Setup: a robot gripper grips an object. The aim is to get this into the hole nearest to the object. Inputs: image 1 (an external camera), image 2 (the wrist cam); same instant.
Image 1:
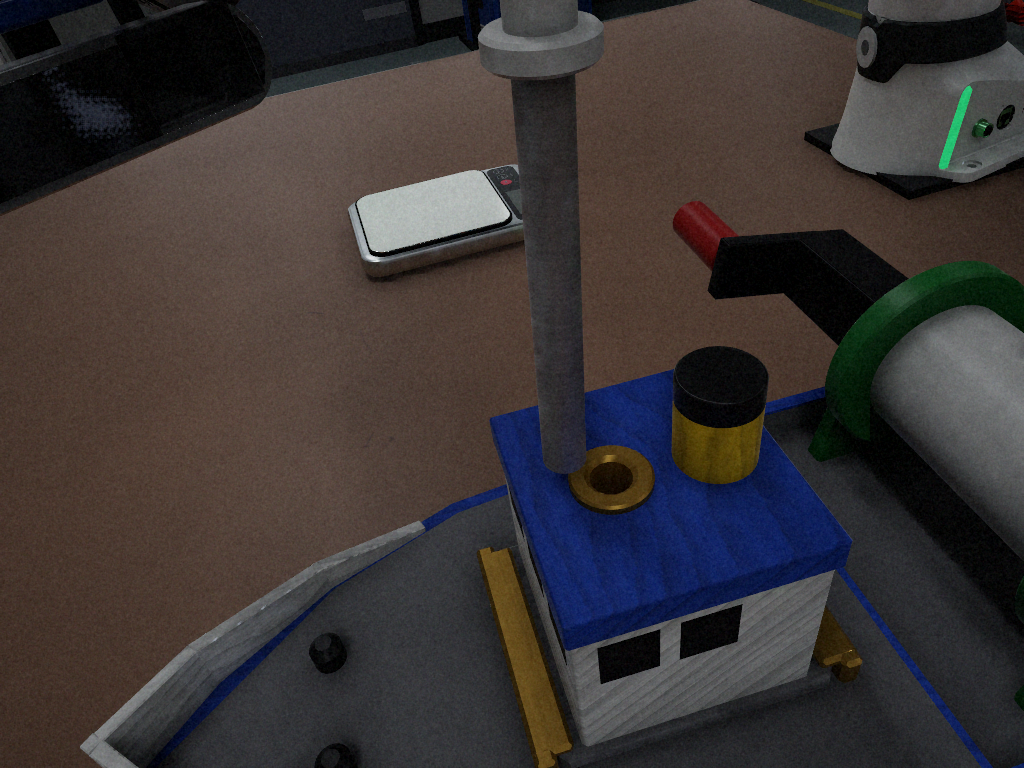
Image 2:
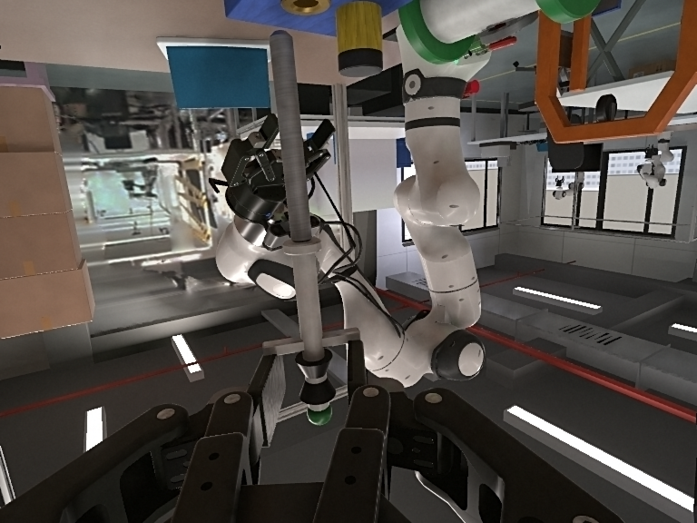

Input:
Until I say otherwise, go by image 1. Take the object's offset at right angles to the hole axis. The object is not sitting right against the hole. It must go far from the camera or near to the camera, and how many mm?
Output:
Far from the camera, by 4.7 mm.

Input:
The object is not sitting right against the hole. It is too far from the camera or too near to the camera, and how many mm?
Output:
Too near to the camera, by 4.7 mm.

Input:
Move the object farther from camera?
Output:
Yes

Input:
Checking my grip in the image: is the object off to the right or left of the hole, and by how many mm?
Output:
Left, 8.6 mm

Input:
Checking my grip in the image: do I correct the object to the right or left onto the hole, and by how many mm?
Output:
Right, 8.6 mm

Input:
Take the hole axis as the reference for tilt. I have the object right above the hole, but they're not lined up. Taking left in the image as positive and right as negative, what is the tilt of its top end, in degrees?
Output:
-2°

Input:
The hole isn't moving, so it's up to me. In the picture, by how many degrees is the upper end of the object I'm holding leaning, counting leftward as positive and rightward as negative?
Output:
-2°

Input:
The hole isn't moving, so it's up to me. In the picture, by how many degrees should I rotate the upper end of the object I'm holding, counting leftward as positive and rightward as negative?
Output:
2°
